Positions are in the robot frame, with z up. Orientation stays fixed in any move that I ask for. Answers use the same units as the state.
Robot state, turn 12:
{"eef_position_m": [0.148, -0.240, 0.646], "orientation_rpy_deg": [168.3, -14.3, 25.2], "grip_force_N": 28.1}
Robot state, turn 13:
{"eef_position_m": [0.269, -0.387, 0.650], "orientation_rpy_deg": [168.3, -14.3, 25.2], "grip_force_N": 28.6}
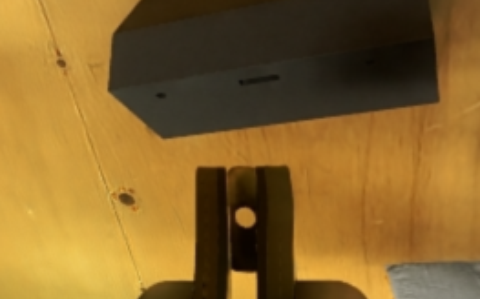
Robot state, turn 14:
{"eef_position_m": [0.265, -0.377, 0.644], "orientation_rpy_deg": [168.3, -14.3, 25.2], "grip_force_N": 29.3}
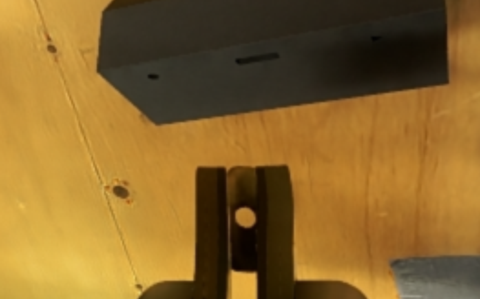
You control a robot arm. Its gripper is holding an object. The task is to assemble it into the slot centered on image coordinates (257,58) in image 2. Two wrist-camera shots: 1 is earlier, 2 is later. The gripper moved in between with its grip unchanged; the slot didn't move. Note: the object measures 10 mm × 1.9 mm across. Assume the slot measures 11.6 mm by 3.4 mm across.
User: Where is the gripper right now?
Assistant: [0.265, -0.377, 0.644]

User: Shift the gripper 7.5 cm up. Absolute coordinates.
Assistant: [0.265, -0.377, 0.719]

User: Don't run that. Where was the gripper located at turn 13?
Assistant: [0.269, -0.387, 0.650]
